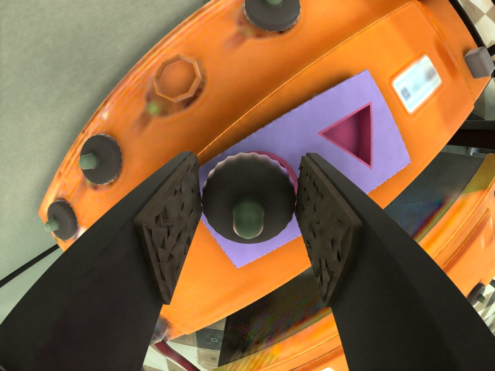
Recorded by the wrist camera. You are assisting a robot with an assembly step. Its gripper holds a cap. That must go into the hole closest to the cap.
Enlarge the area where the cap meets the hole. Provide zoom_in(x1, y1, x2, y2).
zoom_in(140, 70, 340, 270)
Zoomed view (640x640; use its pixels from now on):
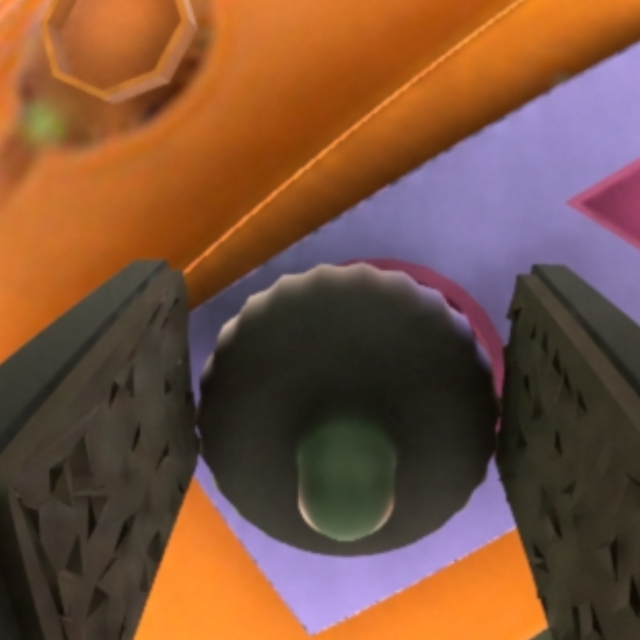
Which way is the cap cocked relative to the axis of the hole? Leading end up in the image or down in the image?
Up
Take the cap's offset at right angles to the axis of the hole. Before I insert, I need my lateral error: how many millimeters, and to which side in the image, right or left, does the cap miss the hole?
3.7 mm, left
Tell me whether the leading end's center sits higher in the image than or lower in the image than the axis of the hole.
Higher
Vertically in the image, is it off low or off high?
High
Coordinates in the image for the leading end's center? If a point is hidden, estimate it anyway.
(348, 401)
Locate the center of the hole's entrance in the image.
(376, 396)
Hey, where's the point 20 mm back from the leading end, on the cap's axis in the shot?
(346, 489)
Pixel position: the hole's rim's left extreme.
(255, 395)
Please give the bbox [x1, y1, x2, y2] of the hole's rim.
[255, 274, 496, 509]
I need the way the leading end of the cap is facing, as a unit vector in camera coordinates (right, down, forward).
[0.02, -0.39, 0.92]
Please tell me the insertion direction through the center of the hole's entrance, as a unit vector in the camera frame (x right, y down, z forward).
[0.04, -0.20, 0.98]
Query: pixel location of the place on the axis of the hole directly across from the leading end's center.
(377, 439)
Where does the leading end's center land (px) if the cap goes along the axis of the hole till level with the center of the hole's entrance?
(353, 365)
